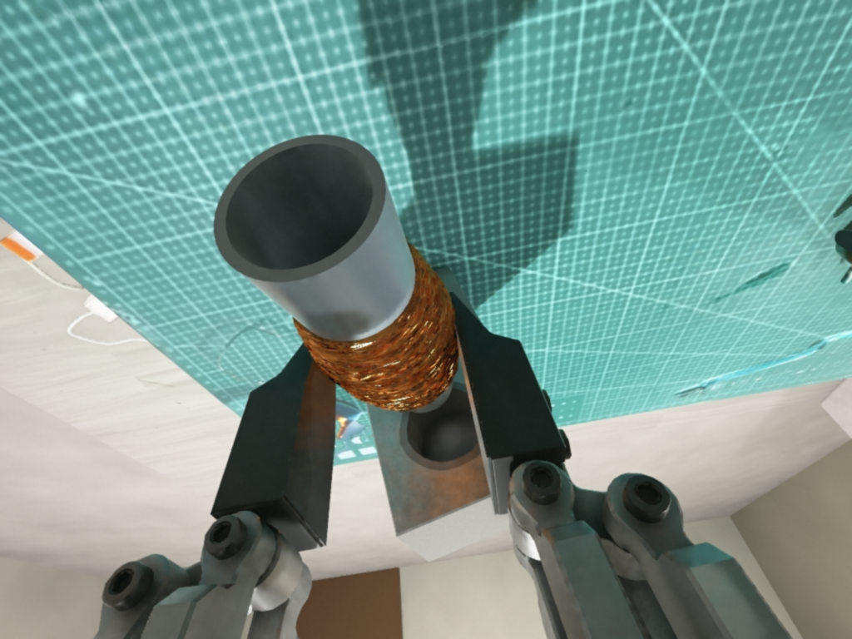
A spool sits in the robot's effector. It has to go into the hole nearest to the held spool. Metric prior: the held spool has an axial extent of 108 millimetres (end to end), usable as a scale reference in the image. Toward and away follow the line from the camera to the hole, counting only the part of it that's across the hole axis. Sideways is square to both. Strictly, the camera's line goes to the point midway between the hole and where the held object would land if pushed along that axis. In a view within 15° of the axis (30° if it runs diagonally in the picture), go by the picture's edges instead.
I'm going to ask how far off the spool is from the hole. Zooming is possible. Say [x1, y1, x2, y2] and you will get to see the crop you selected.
[250, 90, 710, 550]
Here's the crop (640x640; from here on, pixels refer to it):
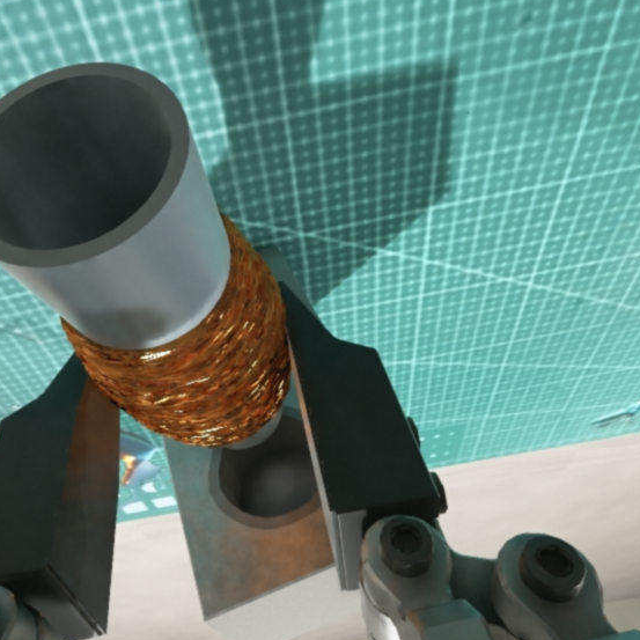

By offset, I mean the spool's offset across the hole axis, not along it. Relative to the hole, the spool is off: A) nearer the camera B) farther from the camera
B

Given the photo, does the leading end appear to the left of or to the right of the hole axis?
left

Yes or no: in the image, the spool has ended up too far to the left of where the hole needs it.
Yes

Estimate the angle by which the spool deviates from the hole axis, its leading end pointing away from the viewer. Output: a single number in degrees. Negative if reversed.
19.2

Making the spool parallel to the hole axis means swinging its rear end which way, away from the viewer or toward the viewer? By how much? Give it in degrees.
away, 19.2°
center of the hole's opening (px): (270, 463)
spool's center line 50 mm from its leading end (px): (200, 347)
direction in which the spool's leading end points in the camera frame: [0.14, 0.38, 0.91]
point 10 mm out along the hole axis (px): (262, 445)
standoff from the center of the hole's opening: 6.0 mm
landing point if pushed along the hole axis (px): (244, 415)
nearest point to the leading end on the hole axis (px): (266, 453)
